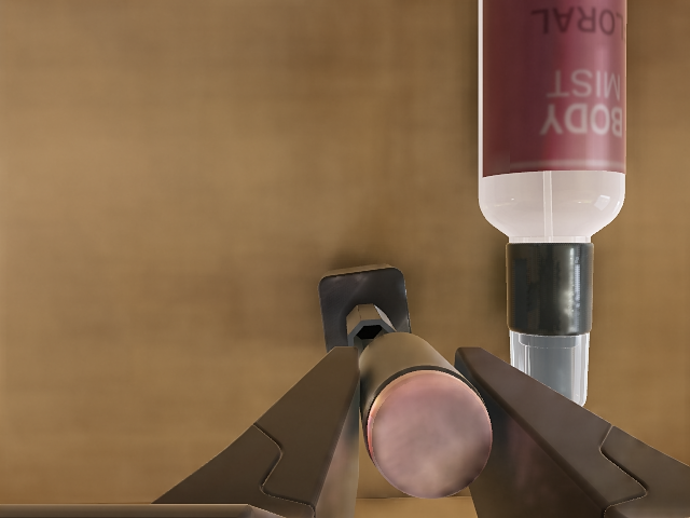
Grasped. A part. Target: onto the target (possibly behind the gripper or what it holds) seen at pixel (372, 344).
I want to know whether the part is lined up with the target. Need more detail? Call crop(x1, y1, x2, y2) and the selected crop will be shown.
crop(310, 270, 540, 500)
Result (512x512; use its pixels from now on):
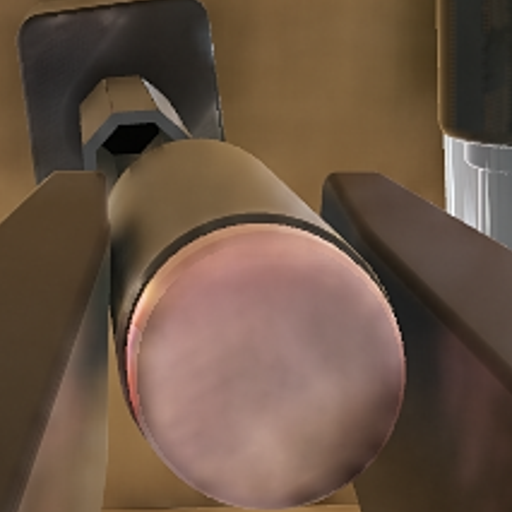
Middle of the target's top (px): [139, 166]
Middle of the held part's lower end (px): [197, 236]
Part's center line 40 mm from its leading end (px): [253, 344]
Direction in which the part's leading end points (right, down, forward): [0.00, 0.02, 1.00]
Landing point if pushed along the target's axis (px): [172, 179]
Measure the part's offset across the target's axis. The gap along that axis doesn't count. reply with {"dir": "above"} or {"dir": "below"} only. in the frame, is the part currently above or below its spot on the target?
{"dir": "below"}
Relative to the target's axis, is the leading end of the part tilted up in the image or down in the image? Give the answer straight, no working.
Down
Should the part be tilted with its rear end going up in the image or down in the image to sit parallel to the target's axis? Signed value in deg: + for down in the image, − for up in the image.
3
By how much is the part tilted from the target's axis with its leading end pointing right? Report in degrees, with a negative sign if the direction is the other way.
1
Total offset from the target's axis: 0.39 cm
